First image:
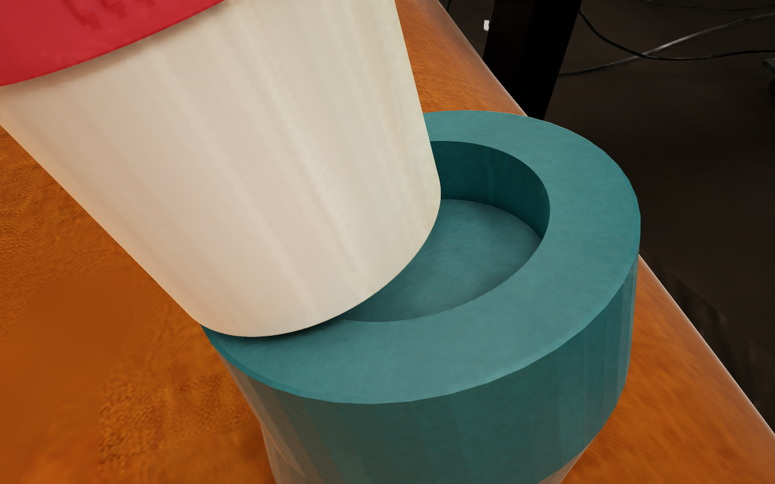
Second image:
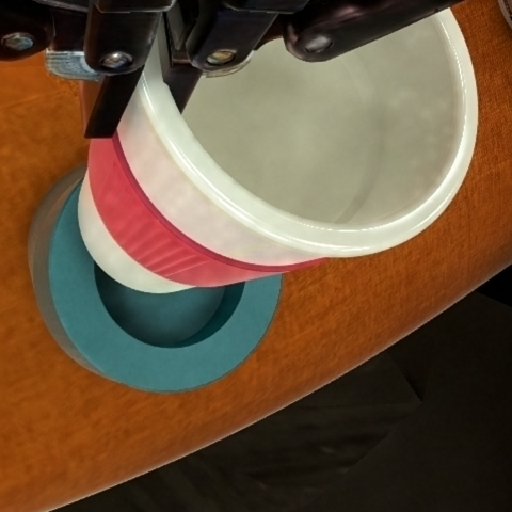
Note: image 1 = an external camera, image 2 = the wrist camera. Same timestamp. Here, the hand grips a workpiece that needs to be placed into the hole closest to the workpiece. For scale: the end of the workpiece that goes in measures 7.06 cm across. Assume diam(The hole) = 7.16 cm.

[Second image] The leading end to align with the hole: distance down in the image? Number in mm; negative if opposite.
+24
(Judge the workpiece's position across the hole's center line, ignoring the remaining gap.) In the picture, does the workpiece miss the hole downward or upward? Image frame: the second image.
It misses upward in the picture.
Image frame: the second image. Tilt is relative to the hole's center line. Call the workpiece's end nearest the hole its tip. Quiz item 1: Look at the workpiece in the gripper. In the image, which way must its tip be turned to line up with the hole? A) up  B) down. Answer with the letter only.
A
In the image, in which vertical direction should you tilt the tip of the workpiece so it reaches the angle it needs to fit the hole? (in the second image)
Up
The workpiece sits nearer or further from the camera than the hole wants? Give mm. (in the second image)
Nearer, 3 mm.
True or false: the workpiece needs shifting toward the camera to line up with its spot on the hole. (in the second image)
False
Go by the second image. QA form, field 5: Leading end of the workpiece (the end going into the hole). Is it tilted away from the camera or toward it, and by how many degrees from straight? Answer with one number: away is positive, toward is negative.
3°
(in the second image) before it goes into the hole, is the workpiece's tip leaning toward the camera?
no
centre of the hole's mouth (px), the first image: [403, 215]
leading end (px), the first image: [305, 223]
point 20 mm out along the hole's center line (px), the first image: [387, 148]
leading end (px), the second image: [156, 213]
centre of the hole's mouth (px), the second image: [173, 265]
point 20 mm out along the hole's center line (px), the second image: [190, 262]
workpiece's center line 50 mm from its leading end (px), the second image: [189, 181]
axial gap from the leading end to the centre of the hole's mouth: 7 mm
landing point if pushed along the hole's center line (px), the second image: [151, 215]
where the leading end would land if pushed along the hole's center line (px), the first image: [313, 244]
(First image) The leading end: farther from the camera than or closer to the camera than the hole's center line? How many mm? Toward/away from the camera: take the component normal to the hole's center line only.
0 mm
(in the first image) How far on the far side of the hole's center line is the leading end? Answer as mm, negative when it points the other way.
0
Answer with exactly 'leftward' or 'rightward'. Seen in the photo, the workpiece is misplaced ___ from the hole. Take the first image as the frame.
leftward
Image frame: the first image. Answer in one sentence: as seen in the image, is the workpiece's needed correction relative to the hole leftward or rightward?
Its needed correction is rightward.
